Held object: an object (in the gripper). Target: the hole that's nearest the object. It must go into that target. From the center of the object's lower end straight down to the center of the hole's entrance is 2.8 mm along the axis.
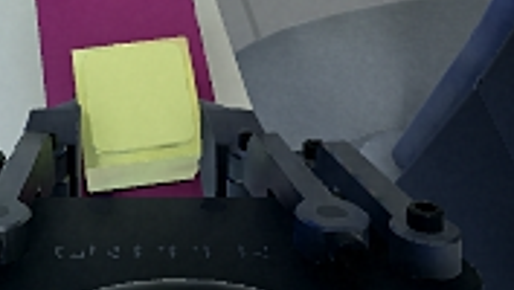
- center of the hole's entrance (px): (131, 135)
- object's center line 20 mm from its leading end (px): (135, 116)
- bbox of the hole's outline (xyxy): [72, 78, 193, 196]
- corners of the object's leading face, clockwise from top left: (76, 88), (176, 75), (193, 178), (88, 192)
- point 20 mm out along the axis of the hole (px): (132, 114)
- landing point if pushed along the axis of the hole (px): (133, 134)

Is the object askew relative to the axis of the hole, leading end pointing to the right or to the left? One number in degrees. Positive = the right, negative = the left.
-1

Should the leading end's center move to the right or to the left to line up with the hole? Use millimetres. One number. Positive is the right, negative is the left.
-0.7

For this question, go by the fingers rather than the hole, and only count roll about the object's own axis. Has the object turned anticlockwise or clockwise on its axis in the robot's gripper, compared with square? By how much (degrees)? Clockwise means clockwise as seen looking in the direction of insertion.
anticlockwise, 7 degrees

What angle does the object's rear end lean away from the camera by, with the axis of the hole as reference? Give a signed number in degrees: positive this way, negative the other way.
-5

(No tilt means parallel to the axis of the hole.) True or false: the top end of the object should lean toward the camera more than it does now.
False
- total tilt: 5 degrees
